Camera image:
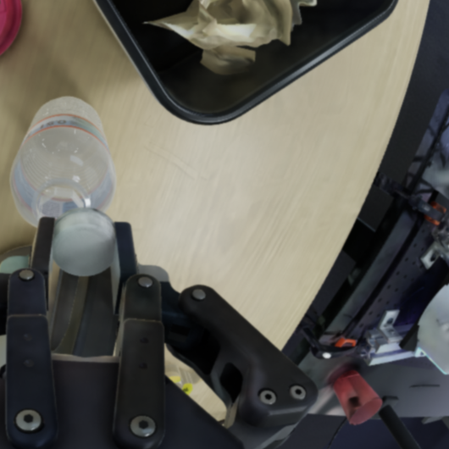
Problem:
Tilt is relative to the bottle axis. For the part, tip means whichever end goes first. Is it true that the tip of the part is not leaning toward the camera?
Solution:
No
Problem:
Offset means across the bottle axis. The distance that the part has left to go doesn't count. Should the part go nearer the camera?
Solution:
No
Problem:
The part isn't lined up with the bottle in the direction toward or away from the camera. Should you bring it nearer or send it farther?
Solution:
Farther
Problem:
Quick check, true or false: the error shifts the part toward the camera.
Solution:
True
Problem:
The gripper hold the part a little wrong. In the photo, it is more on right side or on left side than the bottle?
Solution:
Right side
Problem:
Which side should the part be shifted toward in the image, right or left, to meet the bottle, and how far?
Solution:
Left, 11.0 mm
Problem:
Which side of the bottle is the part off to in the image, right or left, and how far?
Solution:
Right, 11.0 mm
